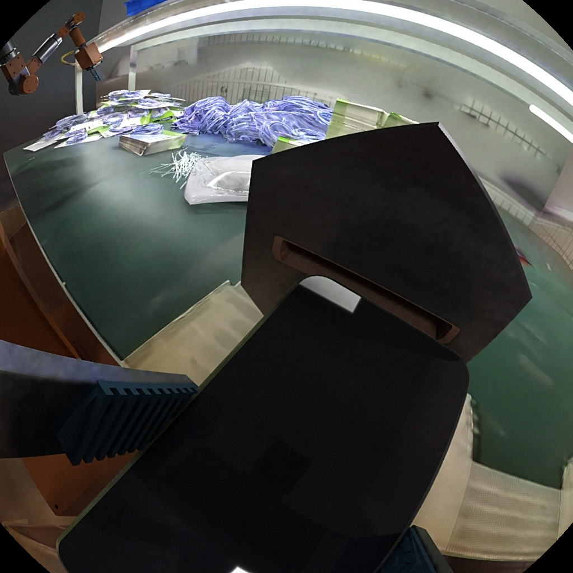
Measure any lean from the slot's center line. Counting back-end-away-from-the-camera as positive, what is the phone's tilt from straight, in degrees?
10.0 degrees
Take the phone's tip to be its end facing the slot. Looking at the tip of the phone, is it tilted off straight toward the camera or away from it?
Toward
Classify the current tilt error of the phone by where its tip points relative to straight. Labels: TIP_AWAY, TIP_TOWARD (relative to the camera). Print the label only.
TIP_TOWARD
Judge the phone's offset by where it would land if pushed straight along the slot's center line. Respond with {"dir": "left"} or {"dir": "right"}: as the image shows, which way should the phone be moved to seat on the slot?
{"dir": "left"}
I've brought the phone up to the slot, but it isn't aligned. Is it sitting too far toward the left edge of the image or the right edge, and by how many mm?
The right edge, 15 mm
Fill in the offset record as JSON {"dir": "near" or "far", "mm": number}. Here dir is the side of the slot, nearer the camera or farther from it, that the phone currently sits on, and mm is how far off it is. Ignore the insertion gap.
{"dir": "far", "mm": 5}
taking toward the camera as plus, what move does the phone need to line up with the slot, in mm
+5 mm
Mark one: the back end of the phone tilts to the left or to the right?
left
